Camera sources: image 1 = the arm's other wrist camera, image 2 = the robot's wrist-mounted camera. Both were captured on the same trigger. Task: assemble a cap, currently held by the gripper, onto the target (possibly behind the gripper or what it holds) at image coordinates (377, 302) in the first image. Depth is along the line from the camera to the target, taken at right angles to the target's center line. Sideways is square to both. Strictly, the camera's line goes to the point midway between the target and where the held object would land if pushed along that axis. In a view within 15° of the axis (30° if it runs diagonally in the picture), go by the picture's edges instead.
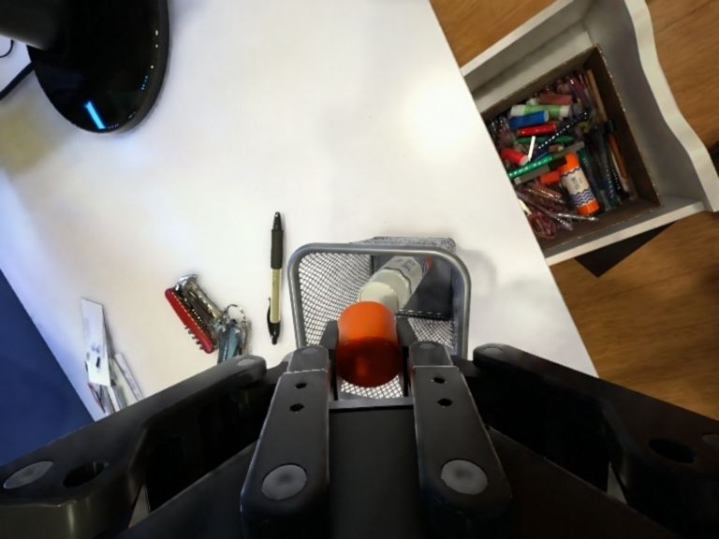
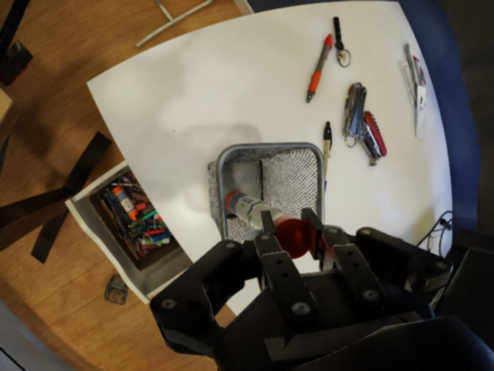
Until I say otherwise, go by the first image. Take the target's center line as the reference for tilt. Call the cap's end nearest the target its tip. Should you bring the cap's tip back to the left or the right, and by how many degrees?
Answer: The right, 21°
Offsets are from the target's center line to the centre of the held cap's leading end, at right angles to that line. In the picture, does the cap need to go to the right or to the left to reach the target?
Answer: It needs to go to the left.
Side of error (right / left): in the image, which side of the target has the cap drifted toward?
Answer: Right
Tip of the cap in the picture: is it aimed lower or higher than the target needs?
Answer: higher
